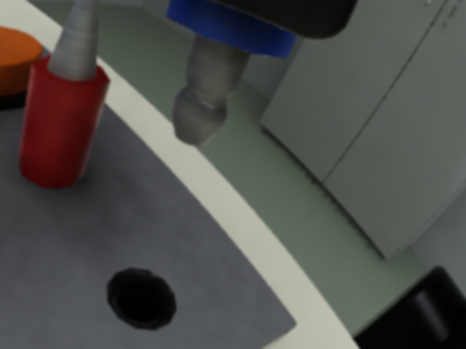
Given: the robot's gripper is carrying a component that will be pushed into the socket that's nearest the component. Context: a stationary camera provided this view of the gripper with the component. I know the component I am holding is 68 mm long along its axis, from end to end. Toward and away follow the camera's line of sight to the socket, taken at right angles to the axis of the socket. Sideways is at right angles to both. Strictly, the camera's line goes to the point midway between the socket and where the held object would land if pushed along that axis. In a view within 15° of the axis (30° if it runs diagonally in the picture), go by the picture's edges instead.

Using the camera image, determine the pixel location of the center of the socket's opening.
(142, 297)
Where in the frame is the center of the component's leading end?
(189, 138)
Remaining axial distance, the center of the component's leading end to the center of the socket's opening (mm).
35.0 mm
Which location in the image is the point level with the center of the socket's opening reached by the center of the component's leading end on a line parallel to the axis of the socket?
(125, 273)
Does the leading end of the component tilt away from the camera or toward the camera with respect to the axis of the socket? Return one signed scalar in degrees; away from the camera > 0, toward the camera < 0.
-0.2
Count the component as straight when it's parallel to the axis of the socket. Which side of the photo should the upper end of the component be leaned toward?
The right.
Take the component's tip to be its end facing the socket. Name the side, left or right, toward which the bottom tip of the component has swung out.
right
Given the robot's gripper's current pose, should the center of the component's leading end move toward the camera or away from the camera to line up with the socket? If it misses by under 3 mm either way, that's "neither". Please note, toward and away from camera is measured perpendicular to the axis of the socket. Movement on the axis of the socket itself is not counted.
Toward
